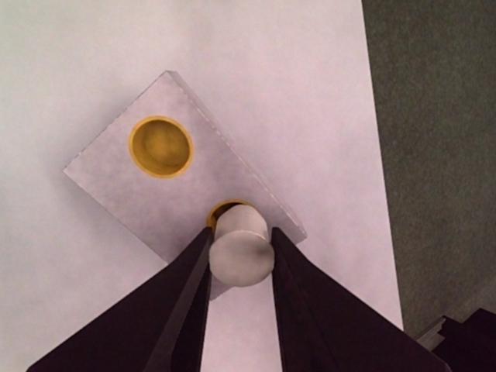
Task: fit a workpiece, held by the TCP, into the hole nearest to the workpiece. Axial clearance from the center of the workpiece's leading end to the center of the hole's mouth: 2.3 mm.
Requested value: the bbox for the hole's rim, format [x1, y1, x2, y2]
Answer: [209, 202, 259, 246]
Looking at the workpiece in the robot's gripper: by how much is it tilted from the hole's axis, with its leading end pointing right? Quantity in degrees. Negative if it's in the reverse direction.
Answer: 0
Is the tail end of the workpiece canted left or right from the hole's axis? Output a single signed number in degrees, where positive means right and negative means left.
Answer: 0
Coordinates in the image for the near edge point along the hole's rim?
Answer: (234, 202)
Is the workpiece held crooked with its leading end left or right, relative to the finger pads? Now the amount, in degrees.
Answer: 0 degrees
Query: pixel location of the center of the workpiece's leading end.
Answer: (241, 227)
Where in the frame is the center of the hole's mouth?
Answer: (234, 224)
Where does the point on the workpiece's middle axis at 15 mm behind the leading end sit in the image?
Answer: (241, 244)
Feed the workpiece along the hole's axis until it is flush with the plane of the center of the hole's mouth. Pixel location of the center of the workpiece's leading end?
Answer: (241, 224)
